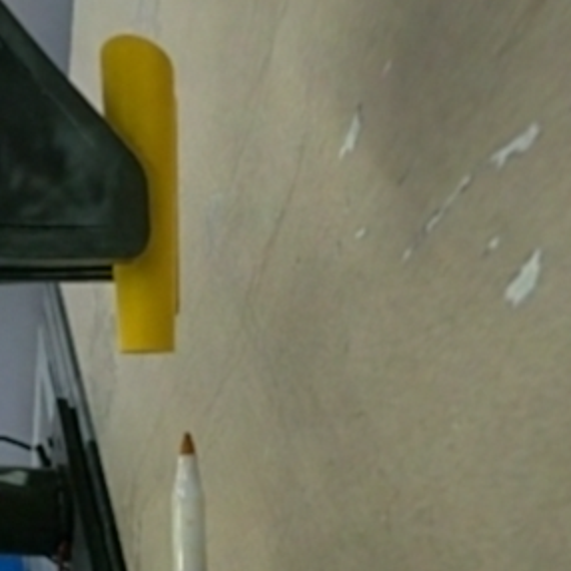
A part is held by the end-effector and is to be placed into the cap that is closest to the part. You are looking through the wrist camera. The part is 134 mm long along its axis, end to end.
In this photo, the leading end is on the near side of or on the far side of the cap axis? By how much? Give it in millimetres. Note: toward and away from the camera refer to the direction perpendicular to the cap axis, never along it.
Can't tell exactly from this view: somewhere between 1.0 mm to the near side and 28.0 mm to the far side. I'd look again from closer, or from another side.
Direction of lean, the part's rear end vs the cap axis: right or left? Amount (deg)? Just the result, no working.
Right, 1°
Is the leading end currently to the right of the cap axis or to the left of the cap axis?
Right
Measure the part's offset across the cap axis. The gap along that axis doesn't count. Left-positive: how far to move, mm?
7.7 mm
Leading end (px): [187, 431]
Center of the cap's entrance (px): [147, 352]
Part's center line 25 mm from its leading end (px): [190, 544]
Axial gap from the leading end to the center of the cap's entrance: 14.8 mm
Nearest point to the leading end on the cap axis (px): [151, 434]
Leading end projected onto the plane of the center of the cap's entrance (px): [186, 353]
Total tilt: 2°
